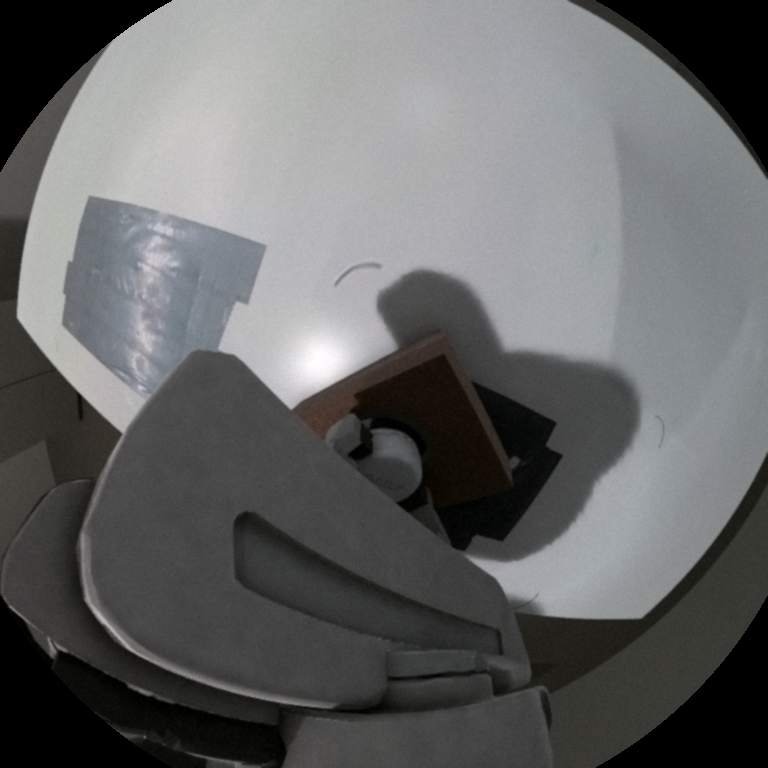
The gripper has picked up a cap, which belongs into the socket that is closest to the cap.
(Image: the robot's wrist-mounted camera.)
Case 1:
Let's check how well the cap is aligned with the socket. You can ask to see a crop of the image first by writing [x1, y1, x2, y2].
[280, 360, 440, 520]
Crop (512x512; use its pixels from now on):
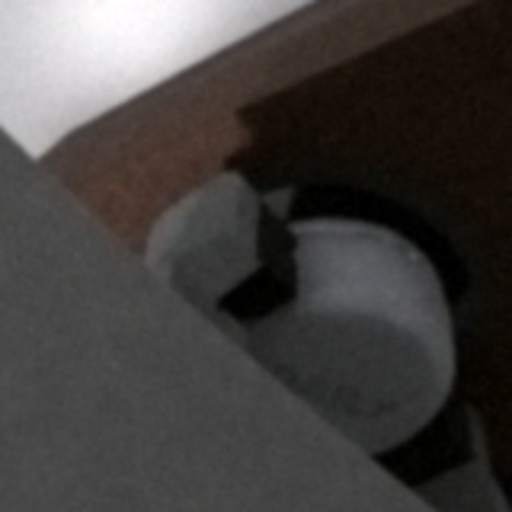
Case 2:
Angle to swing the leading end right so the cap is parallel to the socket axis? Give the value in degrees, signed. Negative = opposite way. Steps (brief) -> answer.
Leading end at [325, 312]
10 mm back along its center line: [330, 352]
If it were straight, that would be at [311, 354]
The difference has a component of 17.2 px right
At about 6.15 px/mm, that's 17.2 / 6.15 = 2.8 mm
Its back end leans asin(2.8 / 10) = 16° that way, so its leading end points left
So: 16
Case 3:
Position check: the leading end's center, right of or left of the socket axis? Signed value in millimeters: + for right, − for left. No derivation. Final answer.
-1.2
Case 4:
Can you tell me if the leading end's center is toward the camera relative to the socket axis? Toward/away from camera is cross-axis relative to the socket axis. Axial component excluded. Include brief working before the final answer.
Leading end at [325, 312], socket at [341, 286]
Gap along the axis ≈ 9.3 mm
Pushed straight in, it lands at [337, 277]
Its miss has a component of 7.8 px toward the camera
Scale that way ≈ 3.99 px/mm
Offset = 7.8 / 3.99 = 2.0 mm
So: Yes
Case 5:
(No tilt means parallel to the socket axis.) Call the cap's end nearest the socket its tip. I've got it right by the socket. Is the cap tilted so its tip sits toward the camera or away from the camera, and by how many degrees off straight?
Tip away from the camera, 8°
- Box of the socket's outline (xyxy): [220, 184, 468, 373]
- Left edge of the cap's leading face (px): [209, 295]
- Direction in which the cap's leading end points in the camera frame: [-0.08, -0.45, 0.89]
